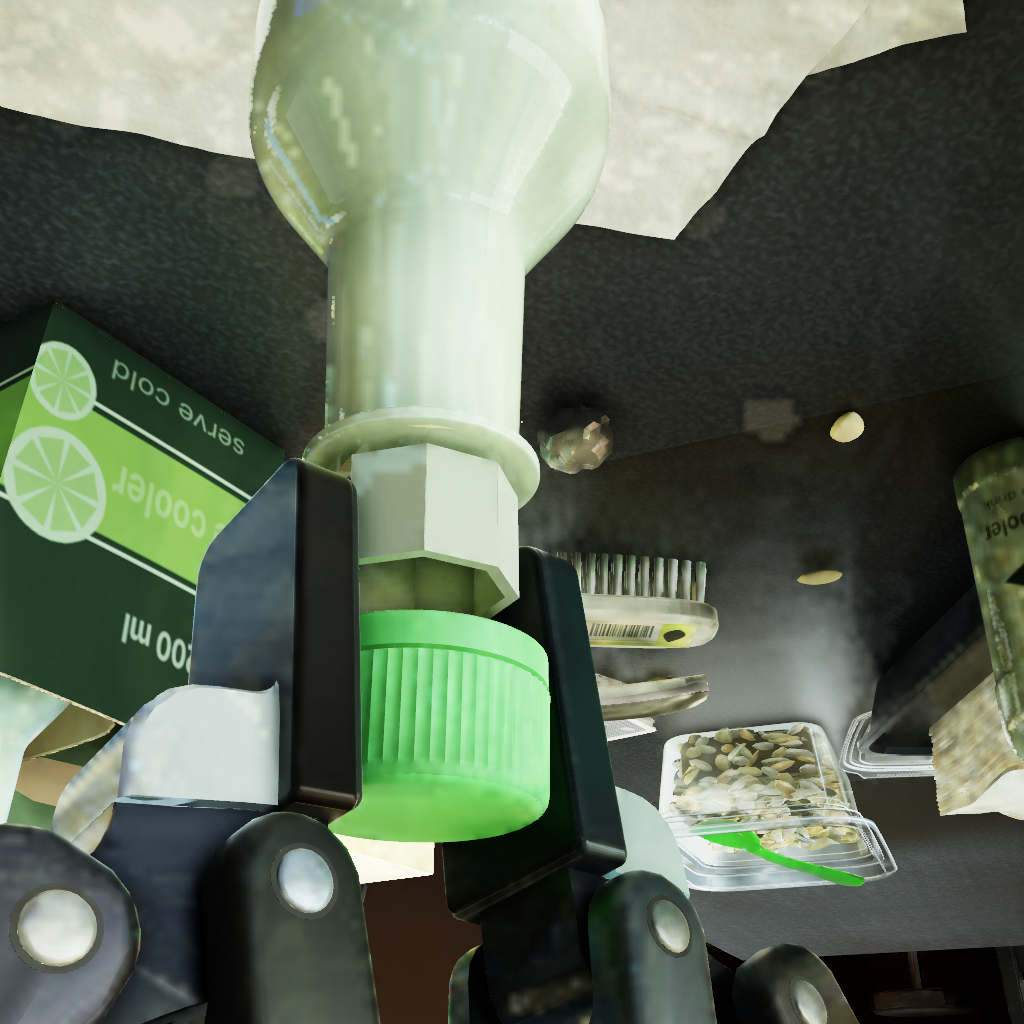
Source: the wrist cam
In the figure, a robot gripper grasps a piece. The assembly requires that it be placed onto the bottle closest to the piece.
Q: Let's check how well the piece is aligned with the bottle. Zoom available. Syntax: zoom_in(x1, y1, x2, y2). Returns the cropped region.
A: zoom_in(220, 470, 640, 890)
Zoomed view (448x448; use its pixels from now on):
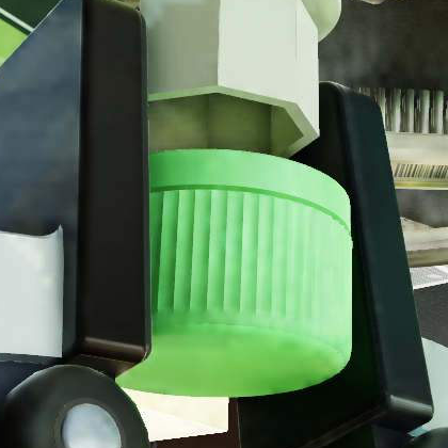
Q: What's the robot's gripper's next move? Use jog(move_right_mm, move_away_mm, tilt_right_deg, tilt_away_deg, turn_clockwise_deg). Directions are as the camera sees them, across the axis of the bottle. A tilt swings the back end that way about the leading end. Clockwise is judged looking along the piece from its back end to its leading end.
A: jog(-0.4, -0.5, 0, 1, 0)
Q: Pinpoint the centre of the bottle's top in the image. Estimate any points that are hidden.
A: (212, 133)
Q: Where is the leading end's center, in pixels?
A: (213, 203)
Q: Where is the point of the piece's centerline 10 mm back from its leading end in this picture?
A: (209, 305)
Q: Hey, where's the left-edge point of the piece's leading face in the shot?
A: (76, 198)
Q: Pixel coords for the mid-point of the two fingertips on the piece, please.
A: (178, 98)
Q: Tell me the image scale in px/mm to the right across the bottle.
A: 10.2
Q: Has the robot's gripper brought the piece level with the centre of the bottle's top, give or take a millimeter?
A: no
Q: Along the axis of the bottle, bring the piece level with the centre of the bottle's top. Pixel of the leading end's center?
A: (216, 135)
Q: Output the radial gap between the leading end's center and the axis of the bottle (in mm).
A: 0.6
